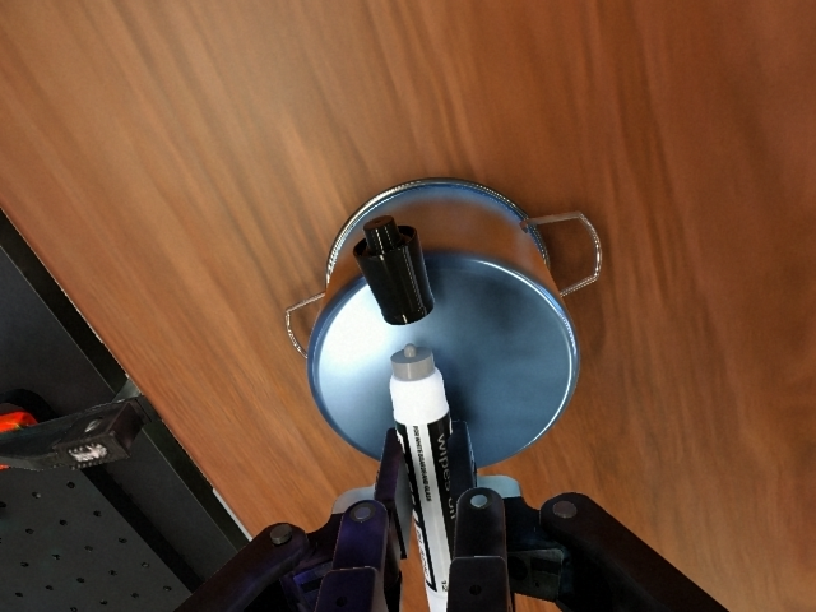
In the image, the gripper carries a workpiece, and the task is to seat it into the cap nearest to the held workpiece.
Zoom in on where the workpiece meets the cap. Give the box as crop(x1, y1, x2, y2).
crop(280, 250, 510, 480)
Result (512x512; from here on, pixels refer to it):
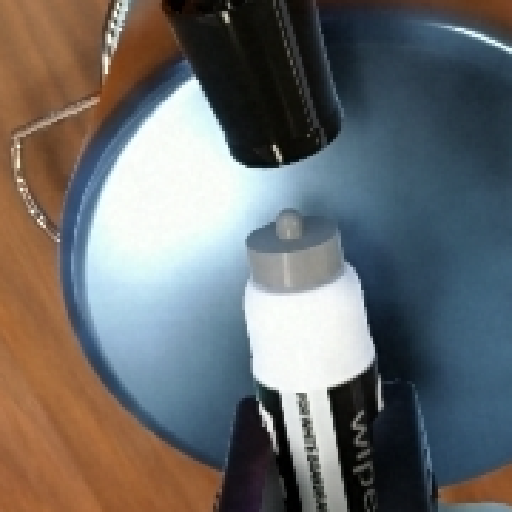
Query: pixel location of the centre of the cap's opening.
[287, 135]
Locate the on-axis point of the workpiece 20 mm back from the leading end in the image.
[310, 341]
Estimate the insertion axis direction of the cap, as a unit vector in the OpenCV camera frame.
[-0.29, -0.83, -0.47]
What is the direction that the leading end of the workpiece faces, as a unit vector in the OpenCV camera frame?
[-0.16, -0.94, -0.28]
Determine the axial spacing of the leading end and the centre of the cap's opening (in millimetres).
11.7
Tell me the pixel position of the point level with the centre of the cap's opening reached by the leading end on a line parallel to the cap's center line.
[261, 137]
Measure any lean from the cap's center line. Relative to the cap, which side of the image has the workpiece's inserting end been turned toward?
Right
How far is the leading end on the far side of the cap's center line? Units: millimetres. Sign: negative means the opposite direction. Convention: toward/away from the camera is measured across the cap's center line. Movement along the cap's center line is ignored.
1.9
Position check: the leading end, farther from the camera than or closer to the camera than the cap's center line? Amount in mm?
1.9 mm farther
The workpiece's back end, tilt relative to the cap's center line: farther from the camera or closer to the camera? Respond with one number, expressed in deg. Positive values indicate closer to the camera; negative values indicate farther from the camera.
11
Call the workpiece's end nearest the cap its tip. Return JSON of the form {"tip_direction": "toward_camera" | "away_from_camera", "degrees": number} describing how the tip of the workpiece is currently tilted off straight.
{"tip_direction": "away_from_camera", "degrees": 11}
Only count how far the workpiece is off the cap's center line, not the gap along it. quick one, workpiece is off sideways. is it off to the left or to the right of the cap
to the left
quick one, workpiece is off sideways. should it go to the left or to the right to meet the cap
to the right
